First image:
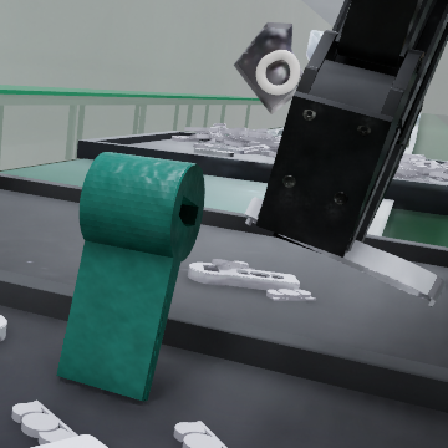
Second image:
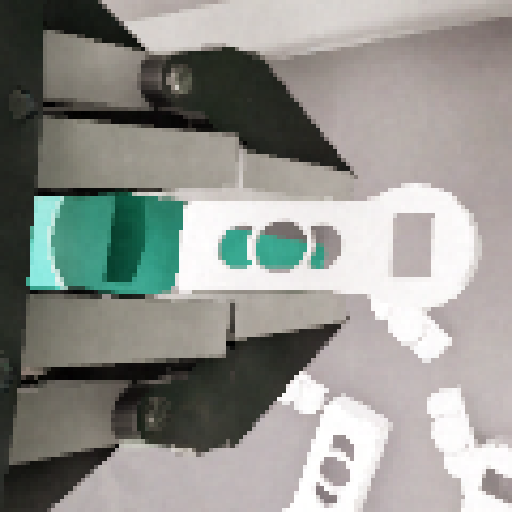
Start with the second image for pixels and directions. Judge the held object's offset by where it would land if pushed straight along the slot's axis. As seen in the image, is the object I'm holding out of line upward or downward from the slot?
downward
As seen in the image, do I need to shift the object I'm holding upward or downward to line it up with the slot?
upward
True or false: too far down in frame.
True
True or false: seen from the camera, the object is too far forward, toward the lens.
True
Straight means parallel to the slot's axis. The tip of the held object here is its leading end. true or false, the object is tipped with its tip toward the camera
true
